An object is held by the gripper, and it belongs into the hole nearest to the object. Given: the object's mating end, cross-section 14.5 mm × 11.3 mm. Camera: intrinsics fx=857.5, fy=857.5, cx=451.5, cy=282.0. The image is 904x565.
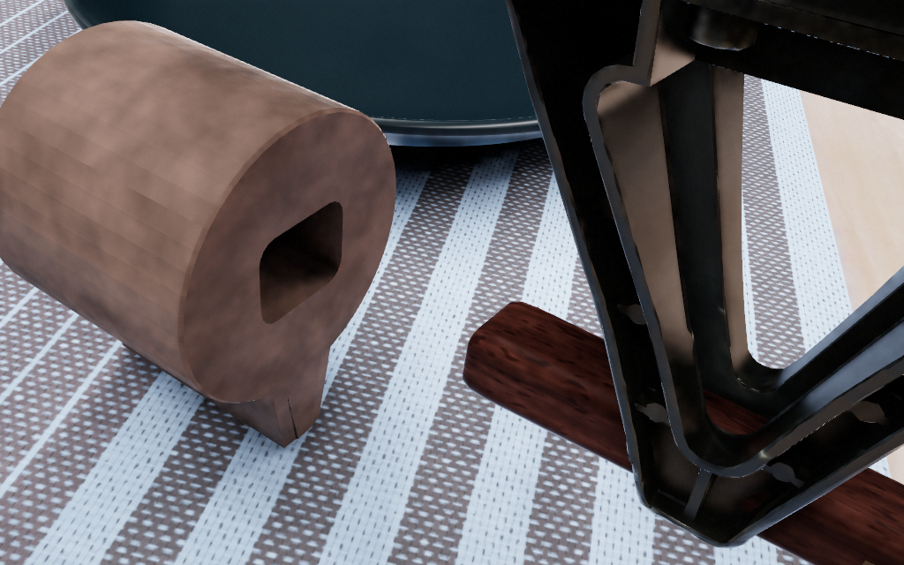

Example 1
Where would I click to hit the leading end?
(485, 339)
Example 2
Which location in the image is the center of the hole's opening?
(303, 262)
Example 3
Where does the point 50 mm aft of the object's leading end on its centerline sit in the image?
(815, 504)
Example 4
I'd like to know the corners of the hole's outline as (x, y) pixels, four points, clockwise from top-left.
(258, 248), (343, 194), (341, 273), (262, 332)
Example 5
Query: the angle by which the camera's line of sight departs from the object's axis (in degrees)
70°
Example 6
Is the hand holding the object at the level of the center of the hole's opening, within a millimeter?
no
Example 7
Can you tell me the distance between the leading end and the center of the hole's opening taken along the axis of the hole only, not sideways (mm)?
33.3 mm
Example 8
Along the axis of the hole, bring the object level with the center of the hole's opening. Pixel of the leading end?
(315, 251)
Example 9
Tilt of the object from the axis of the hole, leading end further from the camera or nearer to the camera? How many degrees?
further, 1°
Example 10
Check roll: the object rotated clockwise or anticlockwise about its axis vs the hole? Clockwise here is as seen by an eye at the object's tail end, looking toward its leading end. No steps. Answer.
clockwise
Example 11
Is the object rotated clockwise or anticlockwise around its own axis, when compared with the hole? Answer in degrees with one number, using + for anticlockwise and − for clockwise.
-7
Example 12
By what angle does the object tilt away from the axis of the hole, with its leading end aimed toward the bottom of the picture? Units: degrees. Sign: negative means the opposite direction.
1
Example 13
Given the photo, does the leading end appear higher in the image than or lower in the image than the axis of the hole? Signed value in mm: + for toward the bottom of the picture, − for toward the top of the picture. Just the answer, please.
-2.5
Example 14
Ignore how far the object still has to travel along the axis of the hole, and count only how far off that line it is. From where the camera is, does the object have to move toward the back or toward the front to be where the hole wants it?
front
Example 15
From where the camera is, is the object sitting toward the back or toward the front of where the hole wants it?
back
